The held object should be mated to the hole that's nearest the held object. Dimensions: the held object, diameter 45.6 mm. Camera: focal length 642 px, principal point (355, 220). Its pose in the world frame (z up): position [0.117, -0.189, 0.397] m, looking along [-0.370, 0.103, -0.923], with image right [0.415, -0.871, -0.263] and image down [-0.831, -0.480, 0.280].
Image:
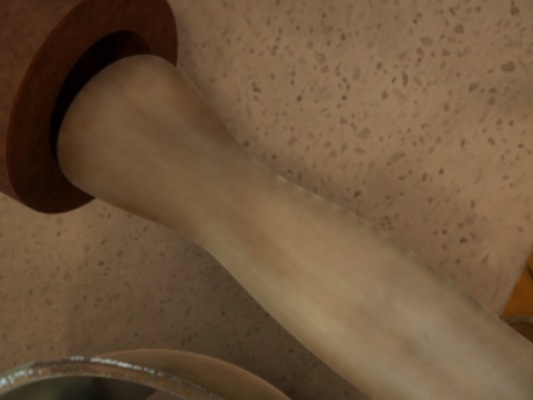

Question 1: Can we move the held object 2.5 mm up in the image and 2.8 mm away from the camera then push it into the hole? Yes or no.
No. Swing the held object's back end 7.9 degrees up in the image and 8.1 degrees away from the camera, pivoting on its leading end. Then make that move, and guide it straight in.
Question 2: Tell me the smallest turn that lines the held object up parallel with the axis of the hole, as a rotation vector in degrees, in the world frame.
[11, 0, 4]
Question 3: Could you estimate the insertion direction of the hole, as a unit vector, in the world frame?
[-0.03, 1.00, 0.00]
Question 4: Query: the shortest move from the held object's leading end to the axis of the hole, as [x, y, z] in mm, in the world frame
[1.2, 0.0, -3.5]
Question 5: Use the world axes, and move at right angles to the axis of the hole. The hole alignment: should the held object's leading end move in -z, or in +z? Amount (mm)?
-z, 3.5 mm
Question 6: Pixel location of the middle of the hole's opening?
(105, 104)
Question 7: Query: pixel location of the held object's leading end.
(117, 119)
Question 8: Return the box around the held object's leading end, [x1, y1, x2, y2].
[54, 53, 171, 180]
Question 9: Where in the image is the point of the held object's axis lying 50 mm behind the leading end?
(242, 212)
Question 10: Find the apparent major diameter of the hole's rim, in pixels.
156 px
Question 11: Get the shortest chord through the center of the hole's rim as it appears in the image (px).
84 px
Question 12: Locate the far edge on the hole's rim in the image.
(138, 121)
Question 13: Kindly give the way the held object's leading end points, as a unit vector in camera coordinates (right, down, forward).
[-0.79, -0.56, 0.25]
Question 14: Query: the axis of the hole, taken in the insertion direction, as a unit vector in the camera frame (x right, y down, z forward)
[-0.88, -0.46, 0.11]
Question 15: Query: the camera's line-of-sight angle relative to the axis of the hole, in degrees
60.2 degrees
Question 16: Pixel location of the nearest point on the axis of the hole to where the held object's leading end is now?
(125, 114)
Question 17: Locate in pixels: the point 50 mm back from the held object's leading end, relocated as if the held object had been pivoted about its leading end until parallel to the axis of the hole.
(262, 195)
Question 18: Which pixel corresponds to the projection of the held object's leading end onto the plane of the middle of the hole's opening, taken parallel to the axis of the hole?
(97, 109)
